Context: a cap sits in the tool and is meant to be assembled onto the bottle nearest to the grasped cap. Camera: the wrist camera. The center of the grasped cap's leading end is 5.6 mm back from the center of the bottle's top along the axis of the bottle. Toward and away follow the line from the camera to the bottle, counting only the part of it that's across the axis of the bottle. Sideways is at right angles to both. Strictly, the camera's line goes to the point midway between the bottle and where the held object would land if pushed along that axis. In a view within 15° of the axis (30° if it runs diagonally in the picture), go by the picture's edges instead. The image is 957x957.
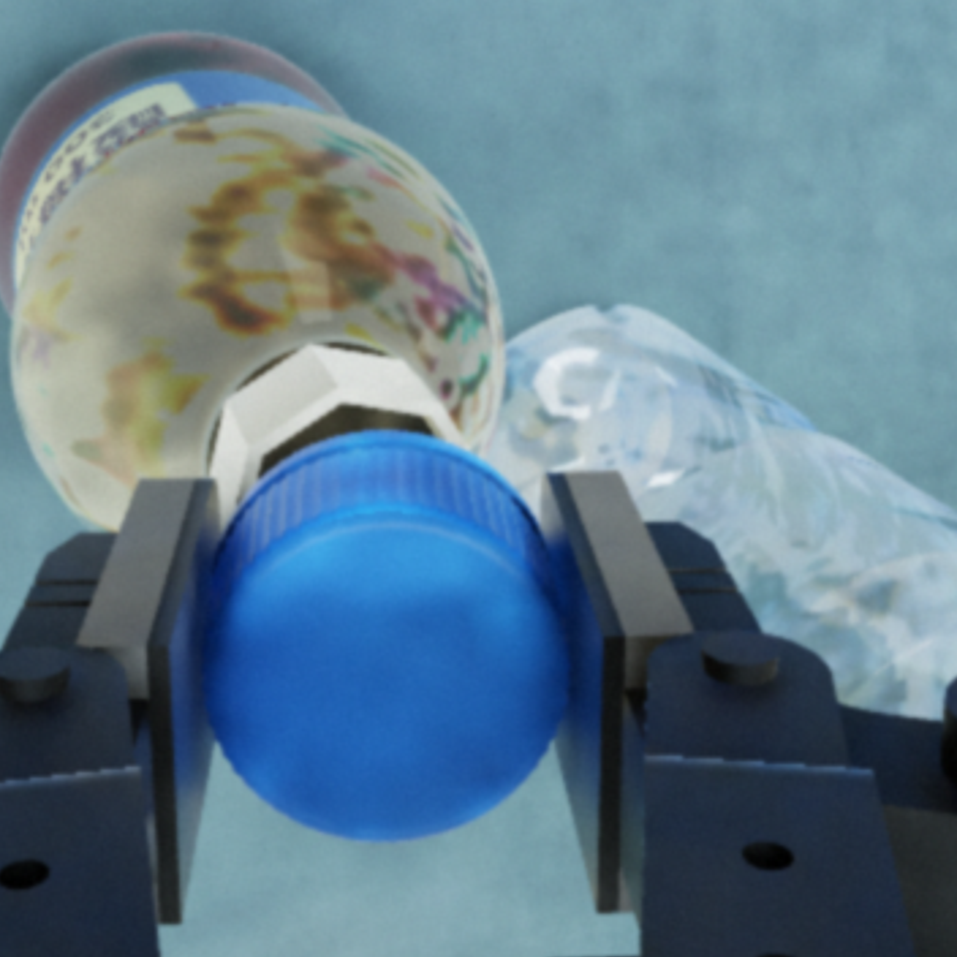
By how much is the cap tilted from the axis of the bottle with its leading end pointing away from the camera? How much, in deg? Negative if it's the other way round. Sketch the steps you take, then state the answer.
Leading end at [381, 591]
10 mm back along its center line: [384, 640]
If it were straight, that would be at [408, 639]
The difference has a component of 10.0 px closer to the camera
At about 10.62 px/mm, that's 10.0 / 10.62 = 0.9 mm
Its back end leans asin(0.9 / 10) = 5° that way, so its leading end points farther from the camera
Answer: 5
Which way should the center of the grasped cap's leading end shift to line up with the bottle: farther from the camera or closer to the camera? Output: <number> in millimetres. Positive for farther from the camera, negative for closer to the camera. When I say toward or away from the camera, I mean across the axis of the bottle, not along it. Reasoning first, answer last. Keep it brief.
Leading end at [381, 591], bottle at [361, 516]
Gap along the axis ≈ 5.6 mm
Pushed straight on, it lands at [368, 567]
Its miss has a component of 47.7 px farther from the camera
Scale that way ≈ 9.87 px/mm
Offset = 47.7 / 9.87 = 4.8 mm
Answer: -4.8
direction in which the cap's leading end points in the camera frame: [-0.05, -0.23, 0.97]
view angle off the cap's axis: 24°
